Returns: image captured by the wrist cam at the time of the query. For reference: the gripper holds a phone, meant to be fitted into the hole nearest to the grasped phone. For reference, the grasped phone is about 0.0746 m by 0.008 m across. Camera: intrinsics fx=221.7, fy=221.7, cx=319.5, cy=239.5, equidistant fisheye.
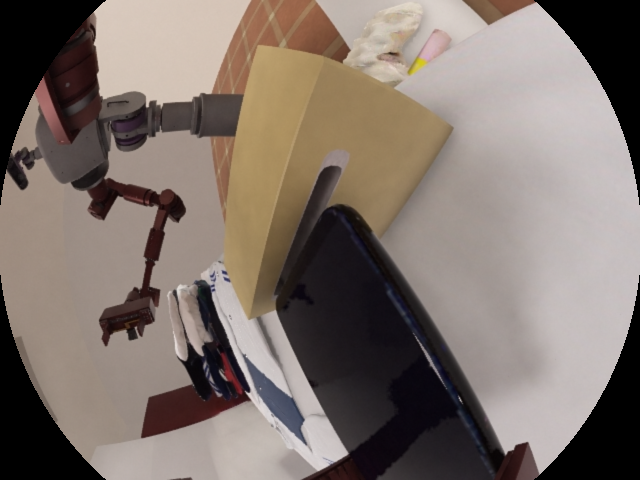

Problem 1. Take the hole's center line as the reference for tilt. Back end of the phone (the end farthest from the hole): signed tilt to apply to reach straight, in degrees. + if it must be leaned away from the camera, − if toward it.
2°
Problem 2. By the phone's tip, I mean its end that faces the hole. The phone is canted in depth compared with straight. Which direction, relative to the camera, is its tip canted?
Away from the camera
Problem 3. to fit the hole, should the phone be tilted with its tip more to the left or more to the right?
left
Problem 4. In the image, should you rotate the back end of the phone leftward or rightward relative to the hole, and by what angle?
Rightward, 6°
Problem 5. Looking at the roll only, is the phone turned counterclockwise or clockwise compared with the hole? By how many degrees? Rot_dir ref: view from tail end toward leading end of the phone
Clockwise, 2 deg
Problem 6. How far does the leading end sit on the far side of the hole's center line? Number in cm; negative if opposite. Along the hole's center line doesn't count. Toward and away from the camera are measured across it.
0.52
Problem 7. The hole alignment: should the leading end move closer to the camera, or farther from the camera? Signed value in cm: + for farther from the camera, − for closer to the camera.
-0.52
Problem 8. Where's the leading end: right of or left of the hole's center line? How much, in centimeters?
Left, 0.32 cm
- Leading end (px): (299, 262)
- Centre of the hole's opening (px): (298, 248)
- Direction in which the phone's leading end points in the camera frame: [-0.44, -0.76, 0.49]
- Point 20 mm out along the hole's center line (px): (326, 288)
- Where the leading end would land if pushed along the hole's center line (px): (295, 257)
